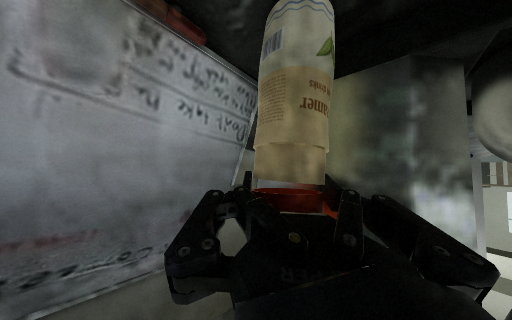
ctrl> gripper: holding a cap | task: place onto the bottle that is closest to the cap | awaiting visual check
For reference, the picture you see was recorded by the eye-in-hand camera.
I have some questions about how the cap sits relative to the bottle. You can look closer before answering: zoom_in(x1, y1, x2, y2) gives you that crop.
zoom_in(240, 130, 370, 260)
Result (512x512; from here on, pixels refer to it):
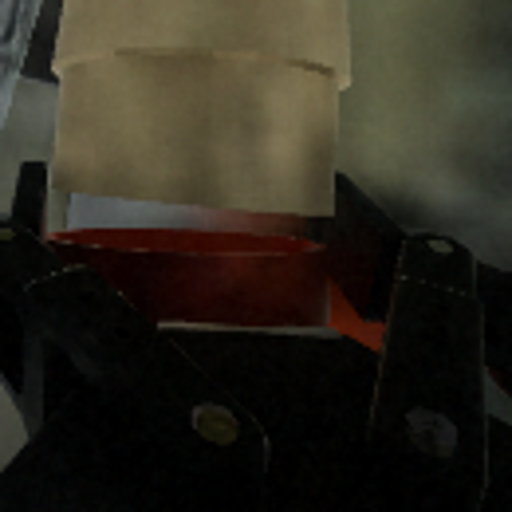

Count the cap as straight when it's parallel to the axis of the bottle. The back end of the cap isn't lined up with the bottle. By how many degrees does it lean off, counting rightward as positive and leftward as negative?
+4°

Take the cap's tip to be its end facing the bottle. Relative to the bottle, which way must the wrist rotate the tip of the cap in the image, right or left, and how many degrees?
Right, 4 degrees

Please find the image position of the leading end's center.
(179, 237)

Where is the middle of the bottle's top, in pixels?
(183, 200)

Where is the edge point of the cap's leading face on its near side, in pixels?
(177, 252)

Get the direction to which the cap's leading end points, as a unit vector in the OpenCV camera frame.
[0.02, -0.99, 0.11]

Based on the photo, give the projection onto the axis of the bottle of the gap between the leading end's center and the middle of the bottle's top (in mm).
10.6 mm

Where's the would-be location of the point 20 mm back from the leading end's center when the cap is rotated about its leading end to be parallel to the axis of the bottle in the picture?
(174, 312)

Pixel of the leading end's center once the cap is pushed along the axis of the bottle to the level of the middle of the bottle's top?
(181, 198)

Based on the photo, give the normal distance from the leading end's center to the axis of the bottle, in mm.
12.9 mm
